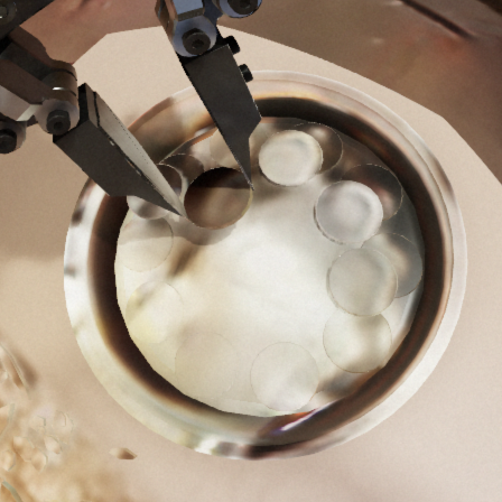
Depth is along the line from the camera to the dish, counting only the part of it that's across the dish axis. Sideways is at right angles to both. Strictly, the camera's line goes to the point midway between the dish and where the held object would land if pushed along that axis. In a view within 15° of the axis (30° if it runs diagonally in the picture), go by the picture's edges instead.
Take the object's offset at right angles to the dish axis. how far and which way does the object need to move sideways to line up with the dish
2.5 mm right
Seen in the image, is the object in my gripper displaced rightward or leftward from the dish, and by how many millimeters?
Leftward, 2.5 mm
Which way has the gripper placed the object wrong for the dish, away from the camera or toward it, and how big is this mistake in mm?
Away from the camera, 18.0 mm.
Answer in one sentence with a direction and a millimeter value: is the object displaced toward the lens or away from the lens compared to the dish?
It is displaced 18.0 mm away from the lens.
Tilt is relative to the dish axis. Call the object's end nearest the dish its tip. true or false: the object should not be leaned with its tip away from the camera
false
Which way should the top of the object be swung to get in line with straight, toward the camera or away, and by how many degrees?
Toward the camera, 8°
